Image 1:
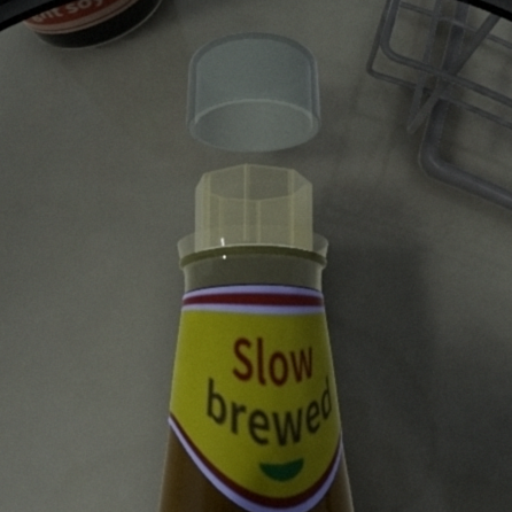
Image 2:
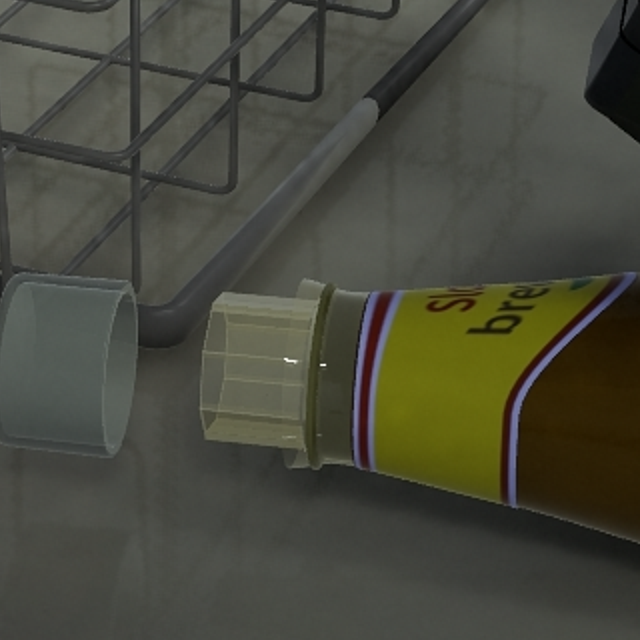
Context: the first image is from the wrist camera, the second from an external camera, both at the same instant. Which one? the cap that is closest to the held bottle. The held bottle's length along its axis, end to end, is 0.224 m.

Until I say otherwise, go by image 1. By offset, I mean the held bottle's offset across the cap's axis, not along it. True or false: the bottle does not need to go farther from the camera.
False
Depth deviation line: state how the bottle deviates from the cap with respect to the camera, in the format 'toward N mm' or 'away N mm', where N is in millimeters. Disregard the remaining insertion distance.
toward 2.9 mm
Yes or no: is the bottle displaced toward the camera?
Yes
